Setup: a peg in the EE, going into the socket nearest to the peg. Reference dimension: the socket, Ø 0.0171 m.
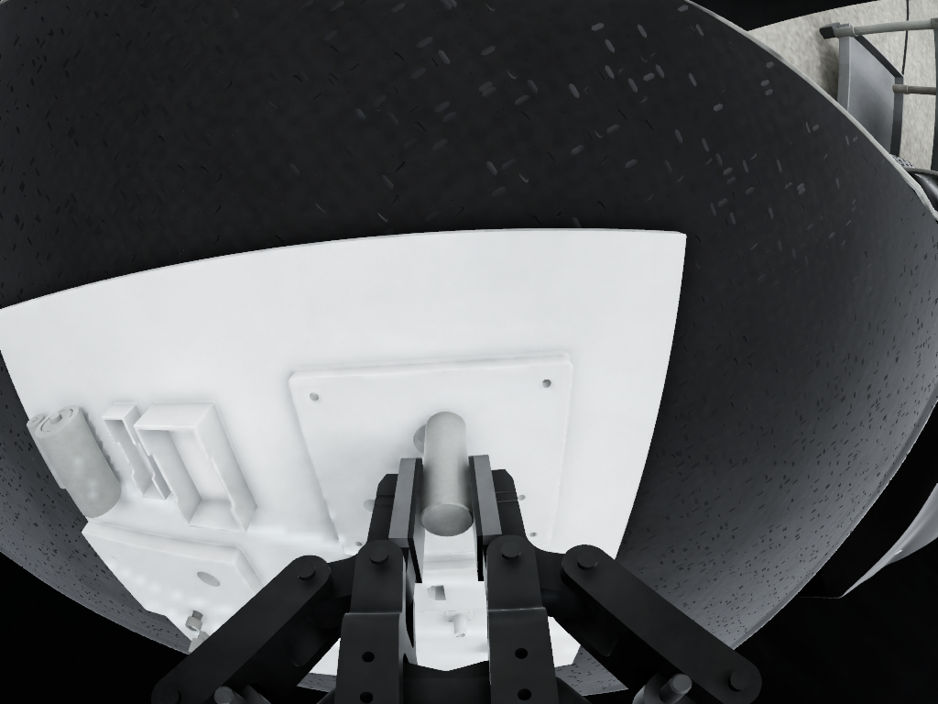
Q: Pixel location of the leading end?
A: [445, 427]

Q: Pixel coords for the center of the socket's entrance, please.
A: [434, 440]

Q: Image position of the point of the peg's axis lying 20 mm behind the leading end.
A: [446, 459]

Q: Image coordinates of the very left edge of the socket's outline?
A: [413, 440]

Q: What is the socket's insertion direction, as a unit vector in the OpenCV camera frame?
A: [-0.06, -0.43, 0.90]

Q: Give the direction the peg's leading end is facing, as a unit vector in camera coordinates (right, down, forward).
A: [-0.05, -0.41, 0.91]

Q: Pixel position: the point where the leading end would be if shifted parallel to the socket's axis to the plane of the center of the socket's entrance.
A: [445, 426]

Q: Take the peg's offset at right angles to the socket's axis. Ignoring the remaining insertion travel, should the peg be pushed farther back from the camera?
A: Yes.

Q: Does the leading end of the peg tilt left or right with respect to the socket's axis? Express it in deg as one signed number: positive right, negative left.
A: 0.7
